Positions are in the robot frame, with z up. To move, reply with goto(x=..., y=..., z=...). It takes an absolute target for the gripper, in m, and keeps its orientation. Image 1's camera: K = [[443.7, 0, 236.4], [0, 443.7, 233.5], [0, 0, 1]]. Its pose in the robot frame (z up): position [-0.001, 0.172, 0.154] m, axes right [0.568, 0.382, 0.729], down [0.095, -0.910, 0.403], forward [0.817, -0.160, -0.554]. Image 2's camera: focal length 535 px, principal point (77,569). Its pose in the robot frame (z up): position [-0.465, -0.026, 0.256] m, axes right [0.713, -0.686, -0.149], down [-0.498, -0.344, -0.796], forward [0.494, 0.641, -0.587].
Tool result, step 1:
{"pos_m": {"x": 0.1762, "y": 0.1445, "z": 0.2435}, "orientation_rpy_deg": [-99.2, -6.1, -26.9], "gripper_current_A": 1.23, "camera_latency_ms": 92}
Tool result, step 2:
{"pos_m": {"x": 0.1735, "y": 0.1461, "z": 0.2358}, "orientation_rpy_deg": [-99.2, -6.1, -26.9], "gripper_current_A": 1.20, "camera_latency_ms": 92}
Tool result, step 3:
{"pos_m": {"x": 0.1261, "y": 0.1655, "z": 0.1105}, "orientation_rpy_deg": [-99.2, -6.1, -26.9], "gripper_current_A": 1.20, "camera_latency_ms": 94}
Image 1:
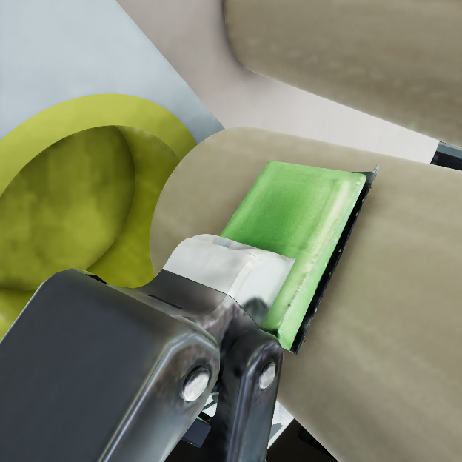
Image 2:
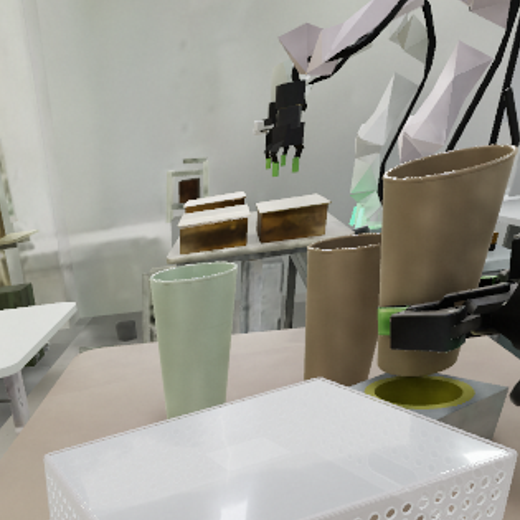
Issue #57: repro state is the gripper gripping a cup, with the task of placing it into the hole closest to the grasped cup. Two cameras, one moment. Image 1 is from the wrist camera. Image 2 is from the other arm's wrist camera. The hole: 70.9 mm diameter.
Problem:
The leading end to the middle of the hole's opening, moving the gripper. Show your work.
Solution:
Now at {"x": 0.1261, "y": 0.1655, "z": 0.1105}
Move by {"x": -0.0369, "y": -0.0175, "z": -0.0132}
x: 0.1261 - 0.0369 = 0.0892
y: 0.1655 - 0.0175 = 0.1480
z: 0.1105 - 0.0132 = 0.0973
So: goto(x=0.0892, y=0.1480, z=0.0973)
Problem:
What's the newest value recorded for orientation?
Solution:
[-99.2, -6.1, -26.9]
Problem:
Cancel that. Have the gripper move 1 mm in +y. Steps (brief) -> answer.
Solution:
Now at {"x": 0.1261, "y": 0.1655, "z": 0.1105}
Move by {"x": 0.0000, "y": 0.0010, "z": 0.0000}
x: 0.1261 + 0.0000 = 0.1261
y: 0.1655 + 0.0010 = 0.1665
z: 0.1105 + 0.0000 = 0.1105
So: goto(x=0.1261, y=0.1665, z=0.1105)
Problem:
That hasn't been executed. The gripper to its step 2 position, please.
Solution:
goto(x=0.1735, y=0.1461, z=0.2358)
